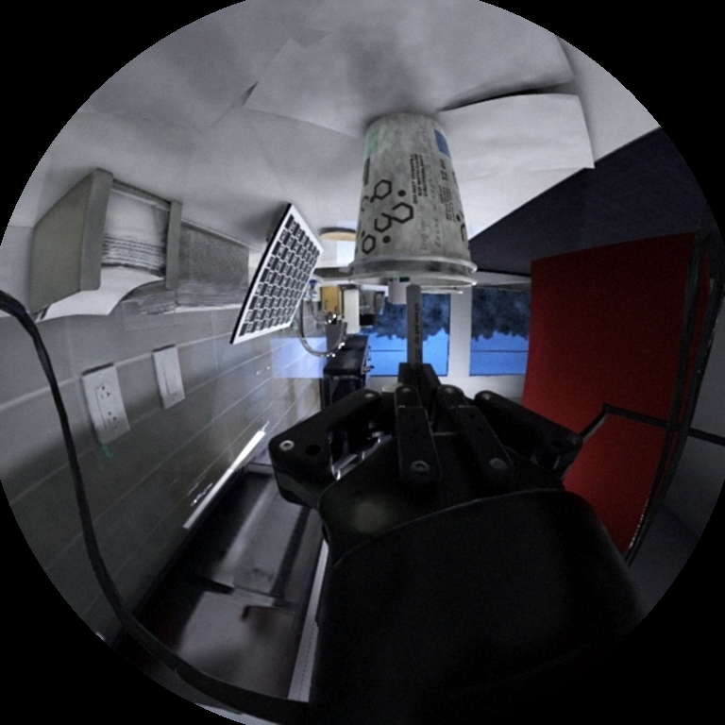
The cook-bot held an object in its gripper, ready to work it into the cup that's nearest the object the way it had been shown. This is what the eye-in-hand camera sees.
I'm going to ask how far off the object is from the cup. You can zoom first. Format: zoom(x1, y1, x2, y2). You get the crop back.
zoom(300, 200, 550, 450)
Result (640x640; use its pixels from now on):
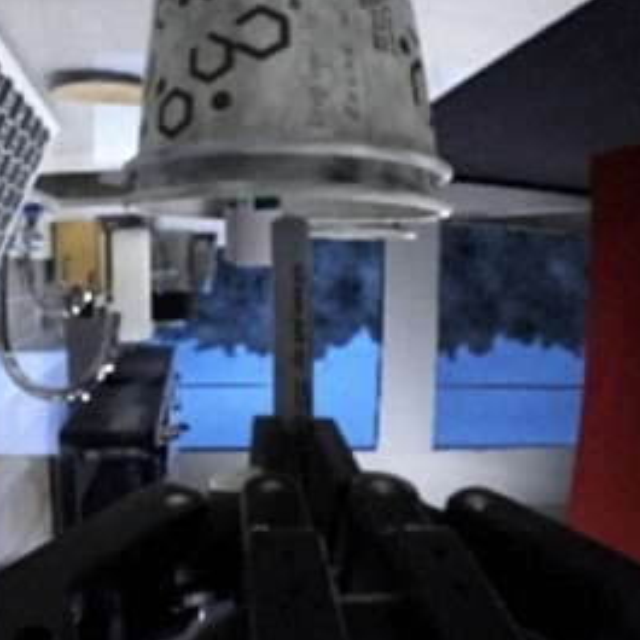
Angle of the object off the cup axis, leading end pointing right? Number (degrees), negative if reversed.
-1
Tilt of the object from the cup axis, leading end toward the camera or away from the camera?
away
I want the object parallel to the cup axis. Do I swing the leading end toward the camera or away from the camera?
toward
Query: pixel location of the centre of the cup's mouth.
[287, 209]
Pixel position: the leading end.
[289, 225]
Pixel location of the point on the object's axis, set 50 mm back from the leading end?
[293, 404]
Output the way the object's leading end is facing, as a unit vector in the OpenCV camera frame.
[0.04, -0.98, 0.18]
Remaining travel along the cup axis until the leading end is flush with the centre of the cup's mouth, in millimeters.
4.3 mm
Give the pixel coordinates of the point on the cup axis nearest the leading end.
[287, 225]
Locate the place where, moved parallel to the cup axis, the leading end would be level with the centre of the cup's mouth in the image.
[289, 209]
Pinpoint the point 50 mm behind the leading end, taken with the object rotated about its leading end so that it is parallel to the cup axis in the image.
[287, 403]
